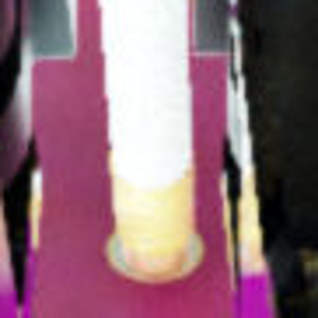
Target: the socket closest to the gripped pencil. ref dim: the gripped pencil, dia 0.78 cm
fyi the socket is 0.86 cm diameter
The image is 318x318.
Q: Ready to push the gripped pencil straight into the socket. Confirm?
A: Not yet. Swing the gripped pencil's tail end 15° away from the camera, pivoting on its leading end. Move the gripped pencil 3 mm away from the camera. Then push it straight in.
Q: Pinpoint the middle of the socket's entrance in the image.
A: x=155, y=248
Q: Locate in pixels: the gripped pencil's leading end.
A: x=156, y=255
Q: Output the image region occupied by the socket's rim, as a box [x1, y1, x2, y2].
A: [113, 221, 197, 277]
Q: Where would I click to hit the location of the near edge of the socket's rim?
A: x=155, y=277
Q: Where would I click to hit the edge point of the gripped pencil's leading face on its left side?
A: x=123, y=256
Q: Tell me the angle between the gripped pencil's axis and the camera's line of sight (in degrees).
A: 34
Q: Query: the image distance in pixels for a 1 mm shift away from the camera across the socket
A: 6.5
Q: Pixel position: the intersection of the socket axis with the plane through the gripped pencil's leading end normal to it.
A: x=154, y=235
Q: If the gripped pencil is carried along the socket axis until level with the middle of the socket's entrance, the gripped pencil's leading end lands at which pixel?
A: x=157, y=269
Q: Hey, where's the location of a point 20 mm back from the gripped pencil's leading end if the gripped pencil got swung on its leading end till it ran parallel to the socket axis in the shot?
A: x=152, y=89
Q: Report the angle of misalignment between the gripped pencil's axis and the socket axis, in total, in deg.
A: 15
